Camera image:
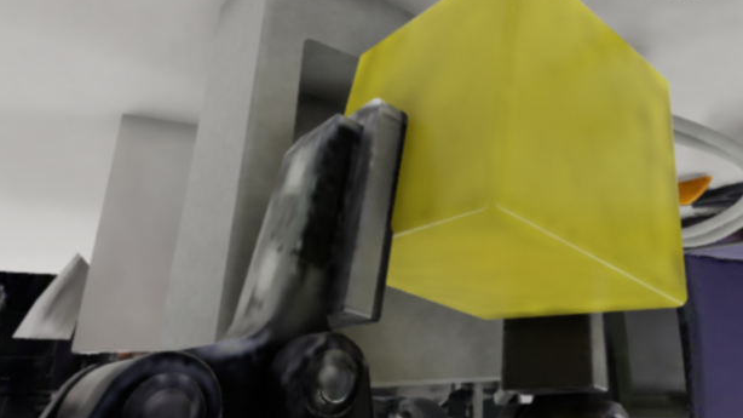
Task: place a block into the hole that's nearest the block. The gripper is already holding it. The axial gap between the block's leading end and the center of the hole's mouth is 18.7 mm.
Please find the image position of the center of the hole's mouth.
(381, 150)
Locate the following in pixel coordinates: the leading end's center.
(422, 187)
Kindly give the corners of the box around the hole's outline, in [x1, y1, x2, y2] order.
[282, 36, 452, 255]
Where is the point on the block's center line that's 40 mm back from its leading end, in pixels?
(560, 141)
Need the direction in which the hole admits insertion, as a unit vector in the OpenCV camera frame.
[-0.66, 0.29, 0.69]
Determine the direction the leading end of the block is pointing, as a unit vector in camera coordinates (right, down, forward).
[-0.66, 0.30, 0.69]
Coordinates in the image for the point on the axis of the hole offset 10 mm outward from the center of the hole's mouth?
(404, 140)
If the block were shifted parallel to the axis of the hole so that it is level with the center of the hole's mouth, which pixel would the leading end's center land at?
(376, 203)
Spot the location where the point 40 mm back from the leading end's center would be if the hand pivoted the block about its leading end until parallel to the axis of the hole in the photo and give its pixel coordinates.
(560, 142)
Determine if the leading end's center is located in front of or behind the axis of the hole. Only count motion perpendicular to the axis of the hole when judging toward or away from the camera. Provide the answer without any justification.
in front
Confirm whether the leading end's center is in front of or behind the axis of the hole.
in front
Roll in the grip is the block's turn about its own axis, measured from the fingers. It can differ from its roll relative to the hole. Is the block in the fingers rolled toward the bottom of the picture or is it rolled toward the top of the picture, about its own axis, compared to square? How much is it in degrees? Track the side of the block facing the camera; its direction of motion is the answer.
up, 0.7°
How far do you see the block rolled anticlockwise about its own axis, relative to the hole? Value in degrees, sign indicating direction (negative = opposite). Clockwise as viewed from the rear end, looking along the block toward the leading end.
-11.6
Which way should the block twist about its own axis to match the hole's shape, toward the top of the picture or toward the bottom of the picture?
down
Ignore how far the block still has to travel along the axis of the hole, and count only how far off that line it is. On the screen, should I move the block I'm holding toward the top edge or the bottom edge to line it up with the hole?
top
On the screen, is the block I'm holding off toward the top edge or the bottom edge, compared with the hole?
bottom
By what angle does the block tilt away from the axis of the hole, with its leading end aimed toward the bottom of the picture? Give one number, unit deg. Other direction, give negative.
0.5
